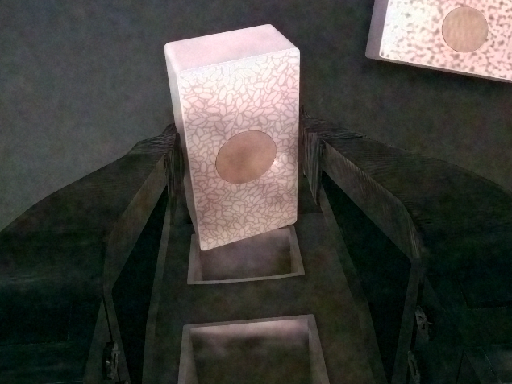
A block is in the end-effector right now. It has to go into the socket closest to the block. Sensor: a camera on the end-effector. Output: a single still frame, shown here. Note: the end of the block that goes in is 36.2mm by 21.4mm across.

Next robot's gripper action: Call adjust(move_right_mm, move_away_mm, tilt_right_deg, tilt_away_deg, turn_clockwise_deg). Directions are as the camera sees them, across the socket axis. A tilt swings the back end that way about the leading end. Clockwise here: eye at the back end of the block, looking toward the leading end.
adjust(-0.2, -1.0, -1, 7, 16)
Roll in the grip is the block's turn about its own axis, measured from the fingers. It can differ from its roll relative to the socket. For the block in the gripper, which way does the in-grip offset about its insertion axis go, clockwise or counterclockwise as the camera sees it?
counterclockwise
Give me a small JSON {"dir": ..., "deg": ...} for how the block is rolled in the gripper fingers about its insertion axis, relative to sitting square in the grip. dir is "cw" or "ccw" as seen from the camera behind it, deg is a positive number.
{"dir": "ccw", "deg": 15}
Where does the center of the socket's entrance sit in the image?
x=244, y=253
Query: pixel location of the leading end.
x=241, y=216
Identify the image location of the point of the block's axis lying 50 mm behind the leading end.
x=232, y=102
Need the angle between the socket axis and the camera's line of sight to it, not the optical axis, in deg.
46°
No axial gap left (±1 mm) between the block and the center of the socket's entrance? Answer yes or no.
No
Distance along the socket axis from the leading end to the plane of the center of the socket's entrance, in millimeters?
17 mm
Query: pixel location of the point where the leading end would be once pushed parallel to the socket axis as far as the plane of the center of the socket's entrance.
x=244, y=251
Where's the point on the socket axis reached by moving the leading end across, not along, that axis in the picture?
x=240, y=217
